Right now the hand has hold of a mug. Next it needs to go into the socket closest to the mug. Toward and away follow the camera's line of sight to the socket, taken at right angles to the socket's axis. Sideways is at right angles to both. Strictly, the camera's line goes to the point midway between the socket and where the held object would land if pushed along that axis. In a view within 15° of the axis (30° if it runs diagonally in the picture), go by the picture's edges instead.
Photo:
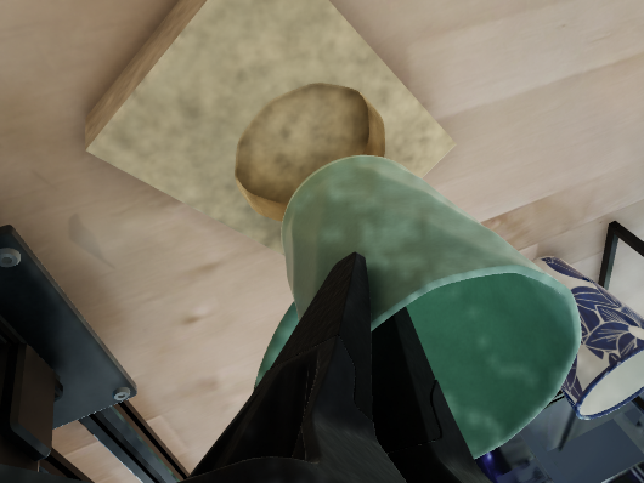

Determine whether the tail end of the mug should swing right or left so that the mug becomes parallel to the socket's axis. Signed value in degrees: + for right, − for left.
0
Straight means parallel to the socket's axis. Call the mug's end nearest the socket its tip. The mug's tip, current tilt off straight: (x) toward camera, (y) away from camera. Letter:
y
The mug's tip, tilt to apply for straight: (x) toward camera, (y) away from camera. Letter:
x
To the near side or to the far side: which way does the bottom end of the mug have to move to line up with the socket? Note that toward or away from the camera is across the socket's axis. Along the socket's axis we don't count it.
near side
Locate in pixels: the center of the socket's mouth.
[313, 159]
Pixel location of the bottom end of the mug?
[353, 222]
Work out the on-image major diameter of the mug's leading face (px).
146 px
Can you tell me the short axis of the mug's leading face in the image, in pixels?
119 px
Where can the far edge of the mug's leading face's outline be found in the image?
[384, 268]
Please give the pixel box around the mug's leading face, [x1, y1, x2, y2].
[282, 154, 420, 282]
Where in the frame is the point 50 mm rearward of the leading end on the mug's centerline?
[394, 285]
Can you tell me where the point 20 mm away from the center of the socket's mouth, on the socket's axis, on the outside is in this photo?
[329, 182]
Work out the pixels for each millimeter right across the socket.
2.2
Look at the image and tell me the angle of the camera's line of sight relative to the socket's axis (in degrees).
36°
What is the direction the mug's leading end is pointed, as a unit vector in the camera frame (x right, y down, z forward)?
[-0.29, -0.48, 0.83]
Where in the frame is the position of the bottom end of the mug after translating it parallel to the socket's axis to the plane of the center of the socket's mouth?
[338, 199]
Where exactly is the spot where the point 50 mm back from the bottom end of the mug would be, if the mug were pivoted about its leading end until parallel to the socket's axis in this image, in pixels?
[403, 297]
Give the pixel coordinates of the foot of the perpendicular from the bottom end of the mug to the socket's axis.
[329, 182]
